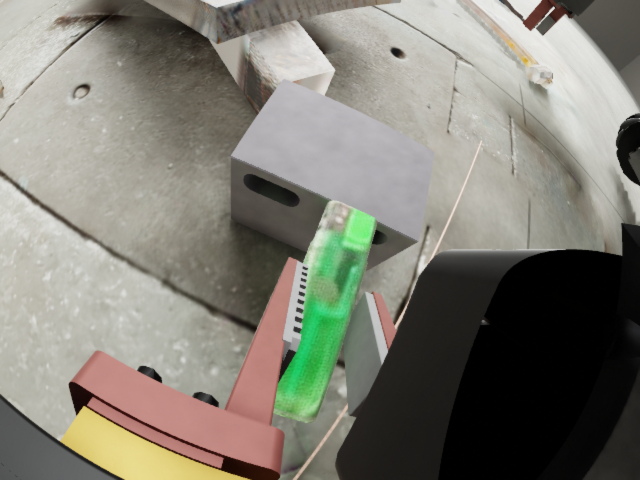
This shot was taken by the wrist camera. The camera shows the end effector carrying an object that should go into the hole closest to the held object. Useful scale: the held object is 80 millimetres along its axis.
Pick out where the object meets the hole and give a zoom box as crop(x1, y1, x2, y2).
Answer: crop(220, 120, 510, 410)
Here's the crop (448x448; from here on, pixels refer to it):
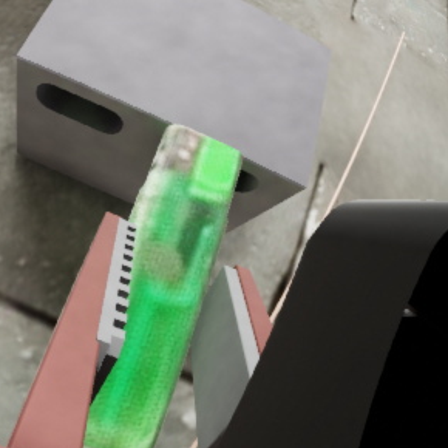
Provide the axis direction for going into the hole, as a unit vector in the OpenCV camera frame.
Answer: [0.33, -0.86, 0.39]
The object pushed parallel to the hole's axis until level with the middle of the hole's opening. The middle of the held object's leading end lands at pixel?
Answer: (204, 145)
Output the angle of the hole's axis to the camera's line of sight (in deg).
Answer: 63
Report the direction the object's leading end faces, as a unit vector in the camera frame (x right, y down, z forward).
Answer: [0.32, -0.87, 0.38]
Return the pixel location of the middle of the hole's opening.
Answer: (215, 170)
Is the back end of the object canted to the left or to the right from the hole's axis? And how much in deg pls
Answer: 1 degree right
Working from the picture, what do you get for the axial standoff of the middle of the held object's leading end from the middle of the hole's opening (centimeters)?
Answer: 0.02
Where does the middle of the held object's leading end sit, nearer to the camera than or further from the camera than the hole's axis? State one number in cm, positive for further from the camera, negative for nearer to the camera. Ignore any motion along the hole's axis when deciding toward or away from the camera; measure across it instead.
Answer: -1.21
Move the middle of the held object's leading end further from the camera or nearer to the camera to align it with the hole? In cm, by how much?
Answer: 1.21 cm further
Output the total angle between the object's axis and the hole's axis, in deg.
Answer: 1
